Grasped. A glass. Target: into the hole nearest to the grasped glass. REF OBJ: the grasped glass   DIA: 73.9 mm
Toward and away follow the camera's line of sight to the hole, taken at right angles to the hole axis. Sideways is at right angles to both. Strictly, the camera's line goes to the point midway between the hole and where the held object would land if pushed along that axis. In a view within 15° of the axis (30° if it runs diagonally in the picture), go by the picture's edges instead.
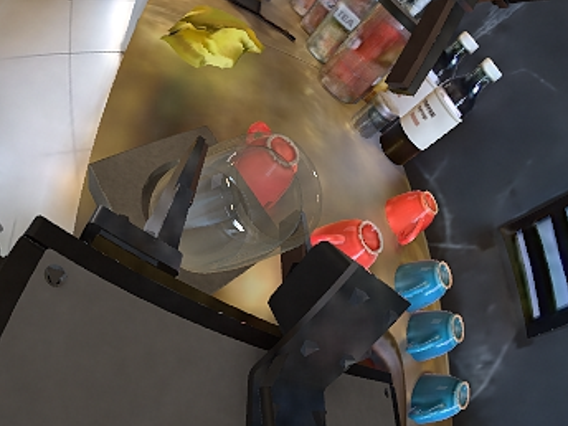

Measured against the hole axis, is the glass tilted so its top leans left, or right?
right

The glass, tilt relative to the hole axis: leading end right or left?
left

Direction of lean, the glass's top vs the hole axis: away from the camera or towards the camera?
towards

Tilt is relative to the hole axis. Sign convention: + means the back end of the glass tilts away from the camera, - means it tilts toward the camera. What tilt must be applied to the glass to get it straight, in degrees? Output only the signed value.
+8

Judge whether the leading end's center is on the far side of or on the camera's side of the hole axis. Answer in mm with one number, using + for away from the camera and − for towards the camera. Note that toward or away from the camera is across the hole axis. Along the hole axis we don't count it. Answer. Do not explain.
-10.6

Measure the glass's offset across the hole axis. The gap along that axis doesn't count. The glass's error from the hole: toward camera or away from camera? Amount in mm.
Toward camera, 10.6 mm.

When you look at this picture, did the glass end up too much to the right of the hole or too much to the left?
right

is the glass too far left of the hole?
no
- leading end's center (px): [203, 216]
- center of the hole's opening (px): [193, 204]
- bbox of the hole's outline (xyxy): [141, 159, 241, 255]
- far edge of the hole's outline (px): [219, 172]
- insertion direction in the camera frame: [-0.43, 0.44, 0.79]
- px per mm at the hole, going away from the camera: 1.2
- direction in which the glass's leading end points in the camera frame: [-0.54, 0.21, 0.82]
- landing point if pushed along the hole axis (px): [197, 223]
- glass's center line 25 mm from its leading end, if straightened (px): [217, 199]
